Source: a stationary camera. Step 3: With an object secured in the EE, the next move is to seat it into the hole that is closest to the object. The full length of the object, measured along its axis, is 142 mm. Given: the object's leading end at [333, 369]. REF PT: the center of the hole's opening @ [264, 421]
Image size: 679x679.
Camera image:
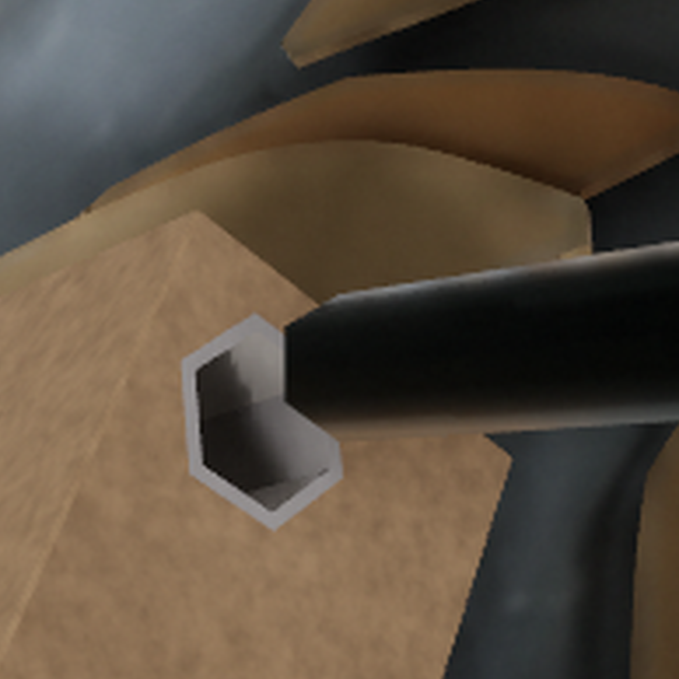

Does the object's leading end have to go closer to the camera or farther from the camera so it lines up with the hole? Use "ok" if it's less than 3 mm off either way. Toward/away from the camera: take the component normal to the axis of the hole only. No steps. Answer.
farther

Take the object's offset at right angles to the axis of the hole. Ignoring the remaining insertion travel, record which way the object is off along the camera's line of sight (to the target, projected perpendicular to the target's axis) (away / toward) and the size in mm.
Toward, 5 mm

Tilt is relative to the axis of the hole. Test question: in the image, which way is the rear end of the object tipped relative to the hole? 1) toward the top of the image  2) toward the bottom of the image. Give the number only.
2

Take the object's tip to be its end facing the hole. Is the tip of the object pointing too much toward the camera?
No

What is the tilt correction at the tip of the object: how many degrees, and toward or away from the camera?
9° toward the camera

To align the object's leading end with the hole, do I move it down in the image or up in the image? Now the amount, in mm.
down, 2 mm

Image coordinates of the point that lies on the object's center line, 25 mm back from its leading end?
[603, 339]

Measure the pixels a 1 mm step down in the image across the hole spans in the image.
15.0

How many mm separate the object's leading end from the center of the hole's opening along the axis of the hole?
13 mm

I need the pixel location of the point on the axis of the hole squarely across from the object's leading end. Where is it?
[394, 378]

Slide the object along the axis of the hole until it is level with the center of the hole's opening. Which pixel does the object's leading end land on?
[204, 412]

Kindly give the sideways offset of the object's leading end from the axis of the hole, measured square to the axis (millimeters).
5 mm
